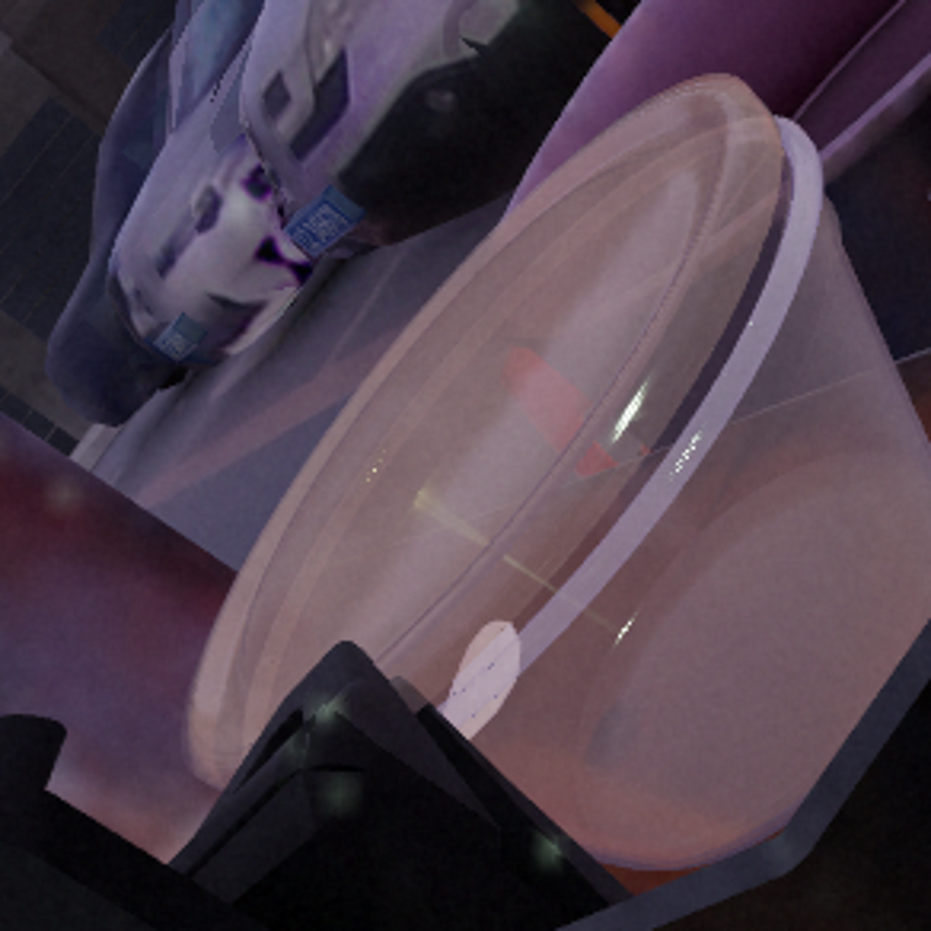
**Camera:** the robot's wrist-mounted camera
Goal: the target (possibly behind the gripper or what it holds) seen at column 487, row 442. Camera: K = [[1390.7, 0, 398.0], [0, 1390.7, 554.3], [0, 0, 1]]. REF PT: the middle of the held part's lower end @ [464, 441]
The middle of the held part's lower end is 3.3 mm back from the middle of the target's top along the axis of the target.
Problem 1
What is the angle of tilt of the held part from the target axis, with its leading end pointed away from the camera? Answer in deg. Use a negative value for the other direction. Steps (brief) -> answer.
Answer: If it were straight, the held part would be seen about 75° from end-on
It's seen about 74° from end-on
Its tail end leans 75 - 74 = 1° toward the camera, so its leading end points away from the camera
Final answer: 1

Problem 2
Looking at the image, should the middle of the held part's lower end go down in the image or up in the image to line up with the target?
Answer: Up

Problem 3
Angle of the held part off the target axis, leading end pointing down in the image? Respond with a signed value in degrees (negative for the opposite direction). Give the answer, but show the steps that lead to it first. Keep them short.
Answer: Leading end at [464, 441]
10 mm back along its center line: [419, 406]
If it were straight, that would be at [419, 405]
The difference has a component of 0.2 px down in the image
At about 5.93 px/mm, that's 0.2 / 5.93 = 0.0 mm
Its tail end leans asin(0.0 / 10) = 0° that way
Final answer: 0

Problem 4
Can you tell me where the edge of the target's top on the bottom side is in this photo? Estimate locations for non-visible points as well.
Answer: [238, 756]

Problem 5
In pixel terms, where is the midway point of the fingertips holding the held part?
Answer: [348, 692]

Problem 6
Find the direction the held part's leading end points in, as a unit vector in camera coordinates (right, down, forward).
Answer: [0.77, 0.57, 0.28]

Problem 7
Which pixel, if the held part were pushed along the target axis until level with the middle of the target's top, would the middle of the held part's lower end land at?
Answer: [478, 452]

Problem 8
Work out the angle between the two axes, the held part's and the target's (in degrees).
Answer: 0
